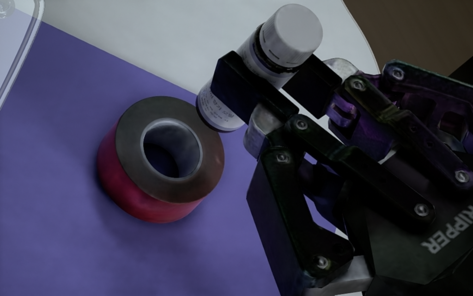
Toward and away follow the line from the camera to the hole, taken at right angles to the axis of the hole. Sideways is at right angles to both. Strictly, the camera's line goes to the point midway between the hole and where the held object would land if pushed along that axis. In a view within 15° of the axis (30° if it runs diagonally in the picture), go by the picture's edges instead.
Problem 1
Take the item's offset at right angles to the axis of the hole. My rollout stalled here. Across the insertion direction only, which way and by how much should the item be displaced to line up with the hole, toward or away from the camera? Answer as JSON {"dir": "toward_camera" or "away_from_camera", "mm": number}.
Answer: {"dir": "toward_camera", "mm": 9.7}
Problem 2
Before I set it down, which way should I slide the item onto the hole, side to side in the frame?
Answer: Left
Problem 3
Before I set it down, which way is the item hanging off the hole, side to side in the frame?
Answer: Right
